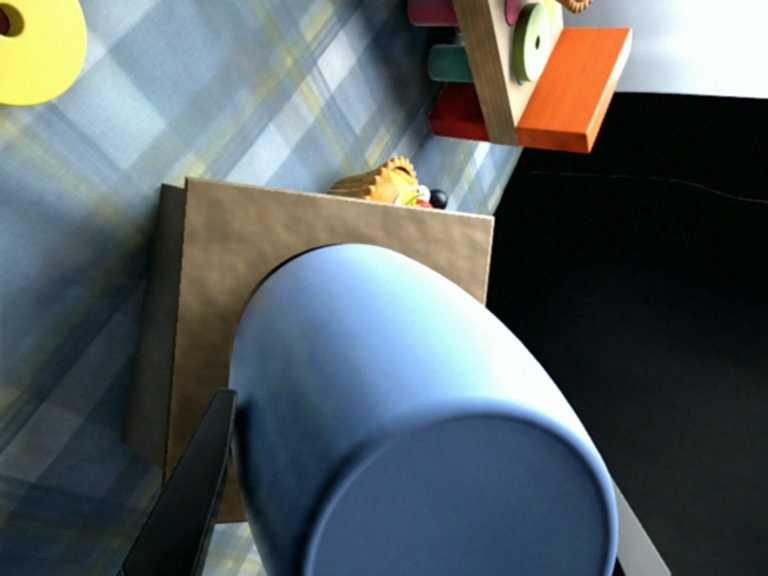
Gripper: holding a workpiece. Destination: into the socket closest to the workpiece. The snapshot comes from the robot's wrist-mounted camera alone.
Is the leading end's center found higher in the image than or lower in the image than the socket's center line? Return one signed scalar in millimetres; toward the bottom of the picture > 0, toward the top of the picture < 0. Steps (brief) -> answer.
Leading end at (351, 359), socket at (343, 354)
Gap along the axis ≈ 10.4 mm
Pushed straight in, it lands at (343, 353)
Its miss has a component of 1.5 px toward the top of the picture
Scale that way ≈ 2.82 px/mm
Offset = 1.5 / 2.82 = 0.5 mm
=> -0.5
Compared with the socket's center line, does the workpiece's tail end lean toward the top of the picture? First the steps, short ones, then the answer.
Leading end at (351, 359)
50 mm back along its center line: (384, 416)
If it were straight, that would be at (405, 400)
The difference has a component of 14.2 px toward the bottom of the picture
At about 4.01 px/mm, that's 14.2 / 4.01 = 3.5 mm
Its tail end leans asin(3.5 / 50) = 4° that way, so its leading end points toward the top of the picture
=> No
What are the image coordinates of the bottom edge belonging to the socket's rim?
(344, 461)
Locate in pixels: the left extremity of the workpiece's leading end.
(232, 363)
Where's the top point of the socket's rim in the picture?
(342, 243)
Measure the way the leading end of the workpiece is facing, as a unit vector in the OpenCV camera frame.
[-0.22, -0.15, 0.96]
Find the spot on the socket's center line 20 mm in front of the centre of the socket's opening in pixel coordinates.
(359, 367)
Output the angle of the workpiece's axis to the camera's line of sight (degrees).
19°
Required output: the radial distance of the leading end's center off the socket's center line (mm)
0.5 mm
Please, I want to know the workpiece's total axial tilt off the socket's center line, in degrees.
7°
